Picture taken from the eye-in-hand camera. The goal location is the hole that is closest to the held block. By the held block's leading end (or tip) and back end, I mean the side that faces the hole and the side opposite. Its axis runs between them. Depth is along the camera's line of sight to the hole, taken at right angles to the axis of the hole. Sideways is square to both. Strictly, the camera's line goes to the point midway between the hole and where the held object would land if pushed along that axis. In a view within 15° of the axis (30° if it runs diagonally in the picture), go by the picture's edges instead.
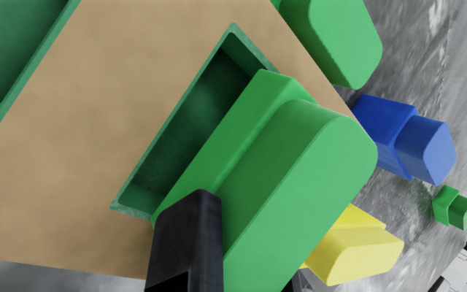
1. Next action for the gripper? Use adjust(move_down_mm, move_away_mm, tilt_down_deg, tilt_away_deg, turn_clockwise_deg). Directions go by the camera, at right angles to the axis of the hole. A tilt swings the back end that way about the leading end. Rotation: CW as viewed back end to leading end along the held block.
adjust(-1.6, -12.7, -5, 5, 0)
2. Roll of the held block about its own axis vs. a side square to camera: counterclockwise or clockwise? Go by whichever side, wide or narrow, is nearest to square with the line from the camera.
counterclockwise
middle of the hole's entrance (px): [209, 139]
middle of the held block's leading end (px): [235, 164]
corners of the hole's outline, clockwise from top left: [230, 30], [285, 88], [192, 227], [115, 202]
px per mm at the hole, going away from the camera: 2.4
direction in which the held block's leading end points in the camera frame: [-0.42, -0.38, 0.82]
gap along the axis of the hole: 4.4 mm
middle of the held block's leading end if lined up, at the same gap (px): [215, 144]
